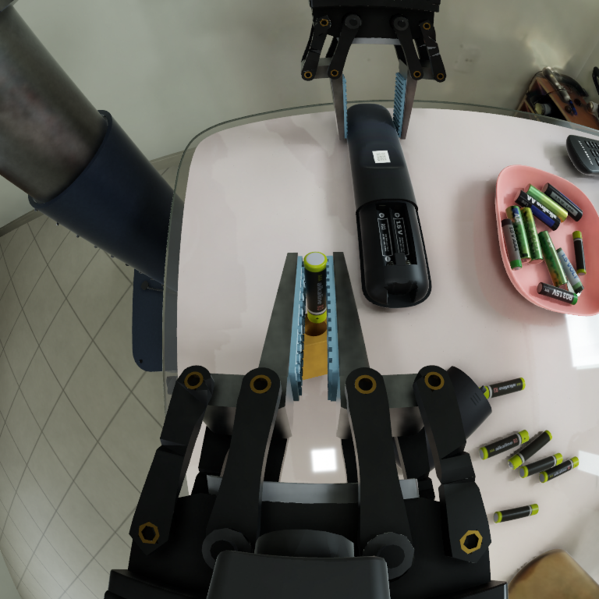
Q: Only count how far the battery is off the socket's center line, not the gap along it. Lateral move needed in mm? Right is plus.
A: -1.7 mm
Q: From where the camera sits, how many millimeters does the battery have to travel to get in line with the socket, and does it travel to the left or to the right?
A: 1.7 mm, to the left
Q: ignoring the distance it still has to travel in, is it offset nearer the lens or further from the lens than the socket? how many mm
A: further from the lens, 6.5 mm
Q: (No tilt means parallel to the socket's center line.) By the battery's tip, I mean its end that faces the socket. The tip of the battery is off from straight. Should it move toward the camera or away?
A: toward
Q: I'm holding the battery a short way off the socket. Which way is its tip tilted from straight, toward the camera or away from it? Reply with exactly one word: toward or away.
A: away
